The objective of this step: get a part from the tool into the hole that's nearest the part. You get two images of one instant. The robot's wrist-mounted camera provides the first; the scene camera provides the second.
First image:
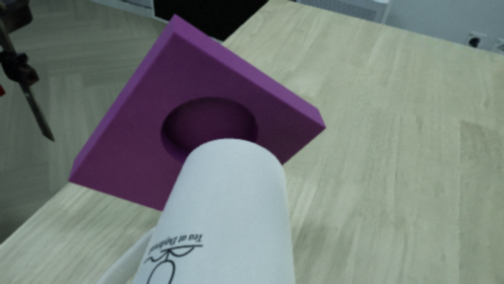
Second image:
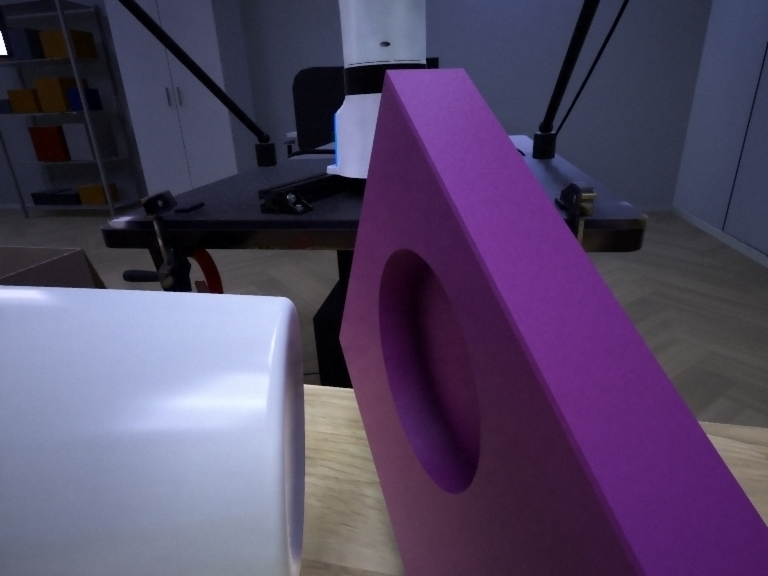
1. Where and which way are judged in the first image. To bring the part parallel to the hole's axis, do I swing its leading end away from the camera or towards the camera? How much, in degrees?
Towards, 4°
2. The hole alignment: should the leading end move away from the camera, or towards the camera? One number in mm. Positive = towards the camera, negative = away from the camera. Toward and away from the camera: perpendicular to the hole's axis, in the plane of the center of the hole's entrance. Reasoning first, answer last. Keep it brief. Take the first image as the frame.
The first image: leading end at x=235, y=175, hole at x=210, y=135
The second image: leading end at x=299, y=435, hole at x=417, y=367
Let g be the gap along the axis, d the offset away from the first image's camera, and s the offset to the right in the first image
s ≈ 14.4 mm
In the first image it looks 28.0 mm out along the axis: 0.68 g + 0.73 d - 0.03 s = 28.0
In the second image it looks 9.5 mm across the axis (down is positive): 0.88 d + 0.48 s = 9.5
Solving: g = 38.7 mm, d = 2.9 mm
Answer: 2.9
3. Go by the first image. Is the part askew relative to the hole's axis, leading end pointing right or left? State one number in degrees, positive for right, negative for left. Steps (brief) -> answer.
Leading end at x=235, y=175
50 mm back along its center line: x=223, y=238
If it were straight, that would be at x=244, y=241
The difference has a component of 19.9 px left
At about 1.75 px/mm, that's 19.9 / 1.75 = 11.4 mm
Its tail end leans asin(11.4 / 50) = 13° that way, so its leading end points right
Answer: 13
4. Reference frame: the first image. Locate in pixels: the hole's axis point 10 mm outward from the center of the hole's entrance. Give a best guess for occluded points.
x=211, y=145
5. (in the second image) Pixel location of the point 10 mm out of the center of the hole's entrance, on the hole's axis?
x=386, y=374
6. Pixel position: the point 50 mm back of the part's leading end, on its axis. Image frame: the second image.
x=85, y=447
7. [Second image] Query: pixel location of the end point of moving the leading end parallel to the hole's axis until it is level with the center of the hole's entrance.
x=439, y=399
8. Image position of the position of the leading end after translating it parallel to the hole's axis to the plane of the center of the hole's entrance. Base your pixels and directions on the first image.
x=229, y=136
